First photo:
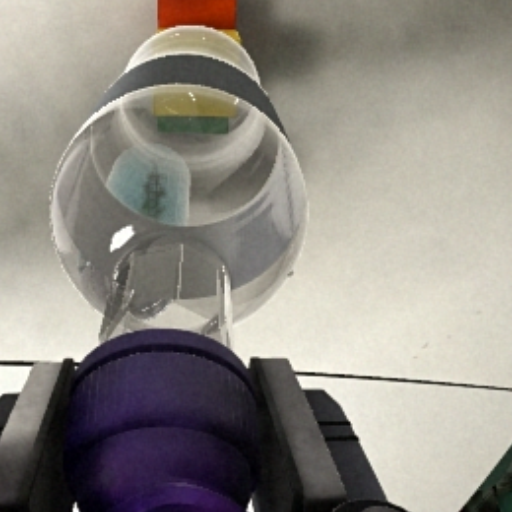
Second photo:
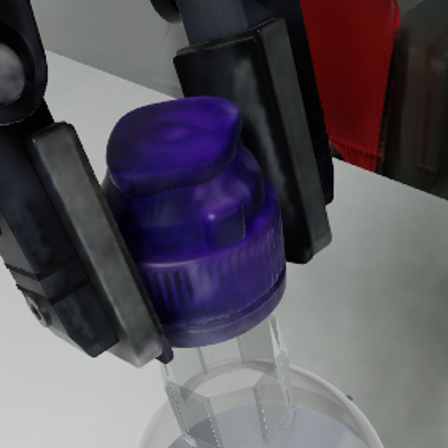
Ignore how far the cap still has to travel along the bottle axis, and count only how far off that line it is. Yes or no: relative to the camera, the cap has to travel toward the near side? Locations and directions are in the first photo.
No

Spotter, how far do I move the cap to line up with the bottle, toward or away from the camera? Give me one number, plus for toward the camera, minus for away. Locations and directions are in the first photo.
-2.6 mm

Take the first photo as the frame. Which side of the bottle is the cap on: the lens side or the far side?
the lens side

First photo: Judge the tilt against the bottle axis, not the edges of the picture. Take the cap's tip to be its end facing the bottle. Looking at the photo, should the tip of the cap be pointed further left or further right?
It should be pointed further right.

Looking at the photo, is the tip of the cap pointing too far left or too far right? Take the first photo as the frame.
It's pointing too far left.
